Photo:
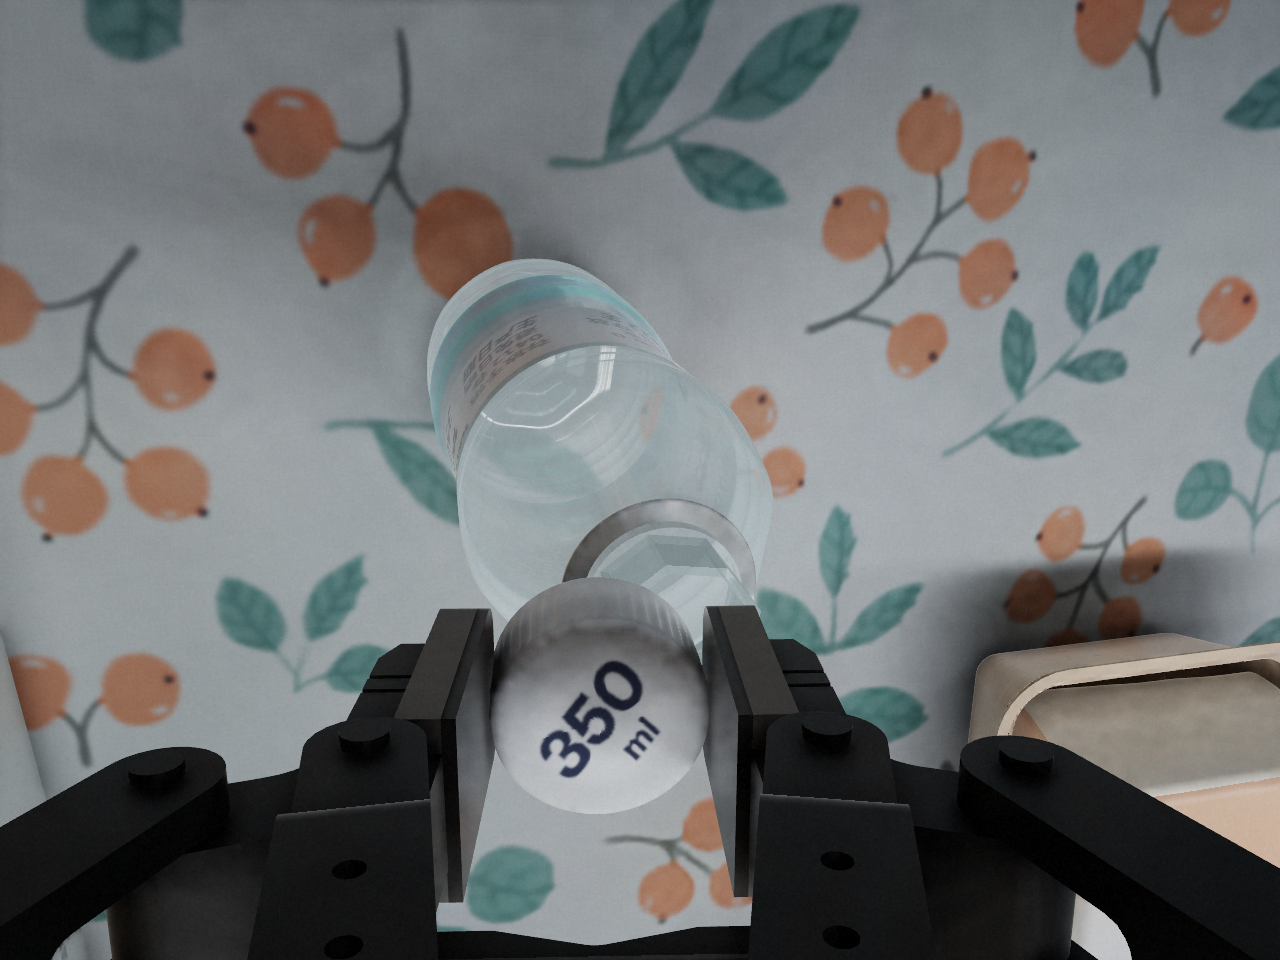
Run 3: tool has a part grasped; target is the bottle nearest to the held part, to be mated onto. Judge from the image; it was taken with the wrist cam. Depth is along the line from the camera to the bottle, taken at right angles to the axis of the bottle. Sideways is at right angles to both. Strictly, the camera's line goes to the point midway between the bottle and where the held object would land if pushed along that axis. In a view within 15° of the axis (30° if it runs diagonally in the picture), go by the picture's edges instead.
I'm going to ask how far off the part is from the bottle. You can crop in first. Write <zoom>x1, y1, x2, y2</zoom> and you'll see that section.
<zoom>320, 370, 900, 950</zoom>
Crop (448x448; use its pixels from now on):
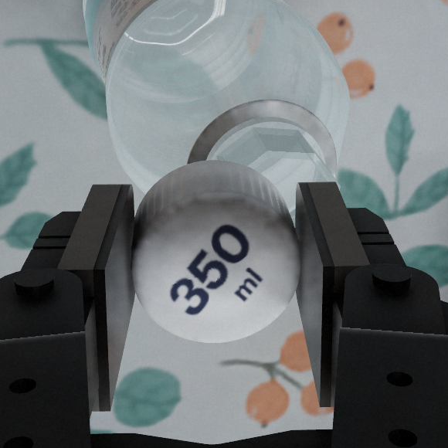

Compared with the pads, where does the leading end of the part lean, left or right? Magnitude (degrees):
left, 4 degrees

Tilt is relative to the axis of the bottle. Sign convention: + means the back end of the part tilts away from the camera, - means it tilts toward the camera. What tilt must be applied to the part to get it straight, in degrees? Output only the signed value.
+6

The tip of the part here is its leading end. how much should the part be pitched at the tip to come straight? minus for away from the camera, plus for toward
+6°

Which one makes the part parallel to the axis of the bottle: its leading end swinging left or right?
left
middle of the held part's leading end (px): (212, 233)
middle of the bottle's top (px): (280, 205)
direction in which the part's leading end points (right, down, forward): [-0.10, -0.30, 0.95]
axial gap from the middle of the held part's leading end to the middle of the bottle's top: 4.0 mm
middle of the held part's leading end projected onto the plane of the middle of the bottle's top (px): (208, 222)
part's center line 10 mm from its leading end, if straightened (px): (223, 261)
